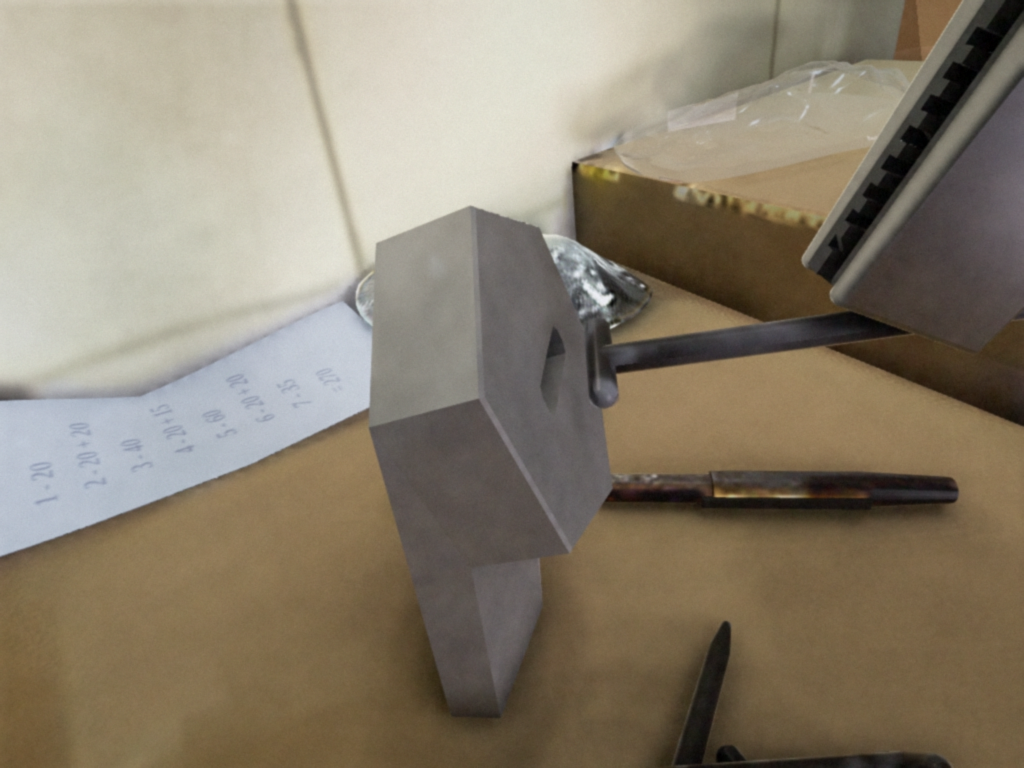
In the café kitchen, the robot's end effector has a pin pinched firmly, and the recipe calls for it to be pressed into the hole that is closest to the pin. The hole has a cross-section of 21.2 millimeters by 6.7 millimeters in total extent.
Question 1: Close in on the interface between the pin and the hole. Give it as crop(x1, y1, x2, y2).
crop(340, 20, 950, 630)
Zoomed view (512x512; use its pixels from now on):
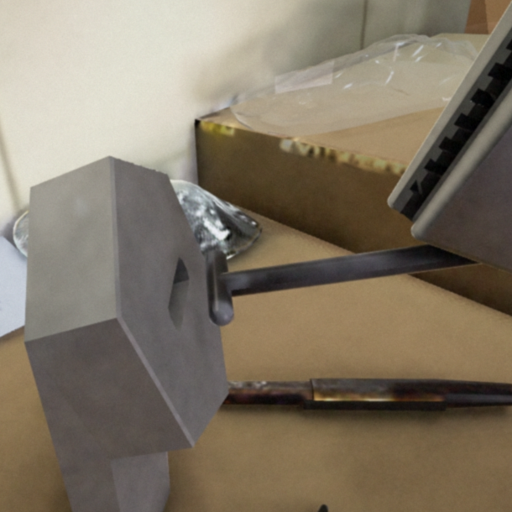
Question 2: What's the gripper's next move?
Tilt the pin's rear end 7.3° toward the top of the picture and 11.9° toward the viewer, pivoting on its leading end. Turn it 9.2° clockwise, as seen from its rear end. Shift the pin 1 mm toward the top of the picture and 3 mm away from the viewer. Then slide it straight in.
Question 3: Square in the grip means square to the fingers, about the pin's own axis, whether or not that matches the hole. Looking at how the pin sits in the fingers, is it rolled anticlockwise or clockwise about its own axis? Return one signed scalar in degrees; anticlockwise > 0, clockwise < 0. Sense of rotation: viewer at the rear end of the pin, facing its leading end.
10.1
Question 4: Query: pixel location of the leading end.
[206, 288]
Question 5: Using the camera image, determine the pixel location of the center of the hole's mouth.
[179, 292]
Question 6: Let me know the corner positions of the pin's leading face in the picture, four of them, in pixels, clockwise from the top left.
[203, 249], [205, 264], [211, 331], [208, 315]
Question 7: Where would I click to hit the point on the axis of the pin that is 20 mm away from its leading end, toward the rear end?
[309, 273]
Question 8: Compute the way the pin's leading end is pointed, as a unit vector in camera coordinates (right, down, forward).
[-0.98, 0.13, 0.17]
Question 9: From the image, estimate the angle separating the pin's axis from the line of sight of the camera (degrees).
87.1
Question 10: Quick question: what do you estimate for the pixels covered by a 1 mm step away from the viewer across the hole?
1.5
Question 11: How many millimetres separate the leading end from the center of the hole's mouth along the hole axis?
7 mm
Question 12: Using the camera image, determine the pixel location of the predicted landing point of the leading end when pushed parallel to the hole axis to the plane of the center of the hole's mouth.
[175, 296]
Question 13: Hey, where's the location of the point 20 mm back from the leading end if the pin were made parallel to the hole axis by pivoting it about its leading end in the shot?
[308, 260]
